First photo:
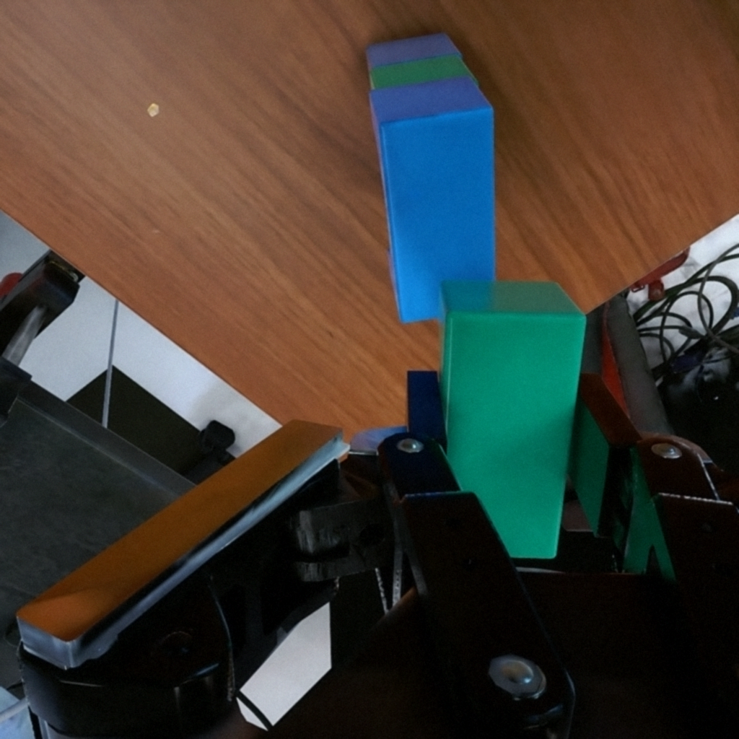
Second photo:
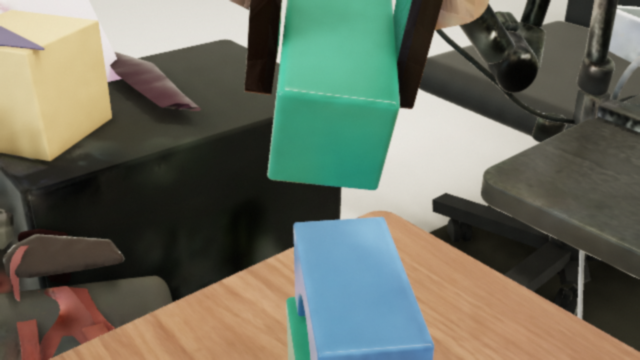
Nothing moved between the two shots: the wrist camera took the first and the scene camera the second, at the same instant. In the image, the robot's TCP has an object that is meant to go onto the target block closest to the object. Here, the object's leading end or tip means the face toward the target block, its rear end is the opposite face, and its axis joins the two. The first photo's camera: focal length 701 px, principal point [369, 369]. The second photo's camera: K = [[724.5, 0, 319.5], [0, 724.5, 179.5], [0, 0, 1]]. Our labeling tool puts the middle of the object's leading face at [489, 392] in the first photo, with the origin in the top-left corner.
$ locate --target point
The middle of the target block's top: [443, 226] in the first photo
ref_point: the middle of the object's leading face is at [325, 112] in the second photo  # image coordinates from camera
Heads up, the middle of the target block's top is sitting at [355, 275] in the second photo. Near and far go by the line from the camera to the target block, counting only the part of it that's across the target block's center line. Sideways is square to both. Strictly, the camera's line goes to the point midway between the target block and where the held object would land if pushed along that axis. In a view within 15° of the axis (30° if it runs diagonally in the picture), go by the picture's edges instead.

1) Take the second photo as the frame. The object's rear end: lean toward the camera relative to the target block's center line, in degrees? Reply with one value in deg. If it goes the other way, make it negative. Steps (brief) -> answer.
If it were straight, the object would be seen about 66° from end-on
It's seen about 50° from end-on
Its rear end leans 66 - 50 = 16° toward the camera, so its leading end points away from the camera
Answer: 16

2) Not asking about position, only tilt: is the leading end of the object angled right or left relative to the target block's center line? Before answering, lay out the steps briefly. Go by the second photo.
Leading end at [325, 112]
20 mm back along its center line: [334, 55]
If it were straight, that would be at [325, 45]
The difference has a component of 9.3 px right
At about 3.71 px/mm, that's 9.3 / 3.71 = 2.5 mm
Its rear end leans asin(2.5 / 20) = 7° that way, so its leading end points left
Answer: Left

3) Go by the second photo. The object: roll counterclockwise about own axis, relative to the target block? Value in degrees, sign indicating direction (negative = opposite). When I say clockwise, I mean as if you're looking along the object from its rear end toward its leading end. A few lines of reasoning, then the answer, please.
Across its leading end, its midline runs from [274, 106] to [374, 118]
Matched to the target block, that would run from [274, 111] to [374, 113]
So it's rolled about 8° clockwise
Answer: -8

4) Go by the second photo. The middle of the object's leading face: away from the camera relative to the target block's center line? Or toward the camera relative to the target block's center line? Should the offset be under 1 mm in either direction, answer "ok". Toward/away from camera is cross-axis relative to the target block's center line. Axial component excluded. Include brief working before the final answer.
The second photo: leading end at [325, 112], target block at [355, 275]
The first photo: leading end at [489, 392], target block at [443, 226]
Let g be the gap along the axis, d the offset away from the second photo's camera, and s the offset to the right in the second photo
s ≈ -9.5 mm
In the second photo it looks 45.9 mm out along the axis: 0.81 g + 0.59 d + 0.02 s = 45.9
In the first photo it looks 43.8 mm out along the axis: 0.47 g + 0.8 d - 0.36 s = 43.8
Solving: g = 35.2 mm, d = 29.8 mm
Answer: Away
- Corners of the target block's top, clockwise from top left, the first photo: [377, 123], [495, 105], [497, 311], [400, 325]
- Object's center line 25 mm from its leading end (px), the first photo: [503, 435]
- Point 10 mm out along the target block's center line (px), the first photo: [449, 243]
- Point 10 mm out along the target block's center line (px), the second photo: [356, 245]
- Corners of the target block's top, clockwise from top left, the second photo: [292, 220], [385, 214], [437, 346], [316, 356]
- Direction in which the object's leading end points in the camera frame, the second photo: [-0.12, 0.69, 0.71]
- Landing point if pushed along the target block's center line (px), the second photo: [324, 218]
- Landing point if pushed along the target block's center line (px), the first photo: [464, 316]
